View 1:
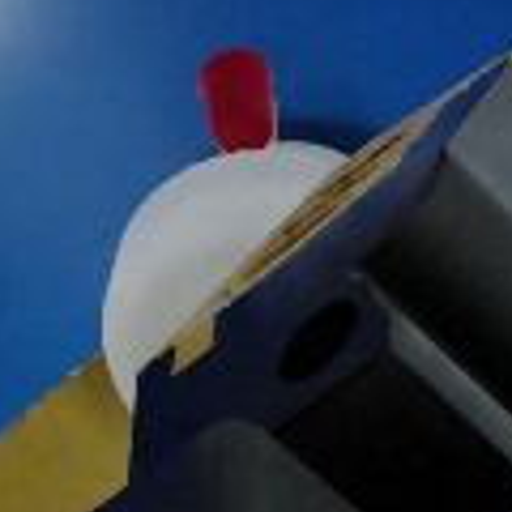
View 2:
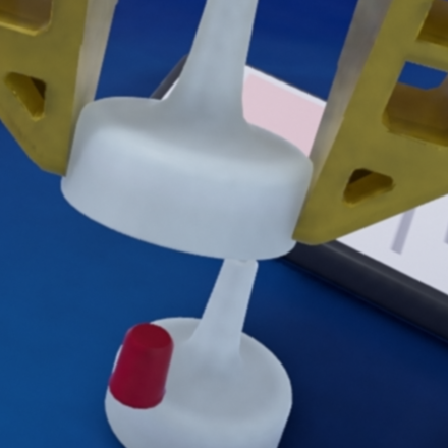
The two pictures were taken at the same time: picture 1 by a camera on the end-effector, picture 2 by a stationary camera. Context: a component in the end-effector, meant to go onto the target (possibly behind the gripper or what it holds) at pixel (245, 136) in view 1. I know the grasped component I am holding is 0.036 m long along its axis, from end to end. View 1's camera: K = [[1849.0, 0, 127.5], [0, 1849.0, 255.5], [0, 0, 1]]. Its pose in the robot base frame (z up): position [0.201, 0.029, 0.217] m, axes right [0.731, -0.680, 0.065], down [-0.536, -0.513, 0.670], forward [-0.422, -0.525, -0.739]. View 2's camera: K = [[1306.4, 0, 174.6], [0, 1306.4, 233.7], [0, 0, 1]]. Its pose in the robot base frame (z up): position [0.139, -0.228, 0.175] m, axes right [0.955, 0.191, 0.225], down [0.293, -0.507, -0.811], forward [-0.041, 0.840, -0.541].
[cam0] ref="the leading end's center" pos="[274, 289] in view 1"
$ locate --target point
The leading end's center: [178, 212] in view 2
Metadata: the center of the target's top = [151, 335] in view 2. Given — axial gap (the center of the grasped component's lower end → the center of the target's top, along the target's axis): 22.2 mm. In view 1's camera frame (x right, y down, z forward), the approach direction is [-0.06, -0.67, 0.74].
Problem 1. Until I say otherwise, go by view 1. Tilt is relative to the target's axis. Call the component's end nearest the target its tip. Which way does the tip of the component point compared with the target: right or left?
Right
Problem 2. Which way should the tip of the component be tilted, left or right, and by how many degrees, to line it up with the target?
Left, 10 degrees
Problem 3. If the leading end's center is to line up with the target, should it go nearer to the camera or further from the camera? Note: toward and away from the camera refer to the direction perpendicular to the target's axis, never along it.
nearer
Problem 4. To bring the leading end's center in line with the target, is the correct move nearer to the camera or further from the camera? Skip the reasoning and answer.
nearer
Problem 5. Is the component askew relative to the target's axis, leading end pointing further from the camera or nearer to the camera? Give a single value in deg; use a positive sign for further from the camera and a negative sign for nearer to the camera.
12
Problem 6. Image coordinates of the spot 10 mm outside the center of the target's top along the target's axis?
[256, 196]
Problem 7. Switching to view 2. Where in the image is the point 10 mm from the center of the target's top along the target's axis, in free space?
[167, 280]
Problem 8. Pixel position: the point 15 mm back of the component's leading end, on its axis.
[205, 105]
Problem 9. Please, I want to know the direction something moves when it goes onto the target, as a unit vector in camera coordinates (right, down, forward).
[-0.23, 0.81, 0.54]
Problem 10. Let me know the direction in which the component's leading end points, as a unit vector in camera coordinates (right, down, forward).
[-0.24, 0.92, 0.30]
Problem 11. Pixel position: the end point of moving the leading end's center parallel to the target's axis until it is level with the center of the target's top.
[143, 340]
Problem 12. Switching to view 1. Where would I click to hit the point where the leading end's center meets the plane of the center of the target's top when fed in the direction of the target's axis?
[249, 149]
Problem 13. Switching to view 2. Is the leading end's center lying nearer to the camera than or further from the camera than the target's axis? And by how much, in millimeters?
nearer, 2 mm
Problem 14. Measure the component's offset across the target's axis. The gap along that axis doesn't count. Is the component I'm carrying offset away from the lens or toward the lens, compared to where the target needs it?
It's offset toward the lens.
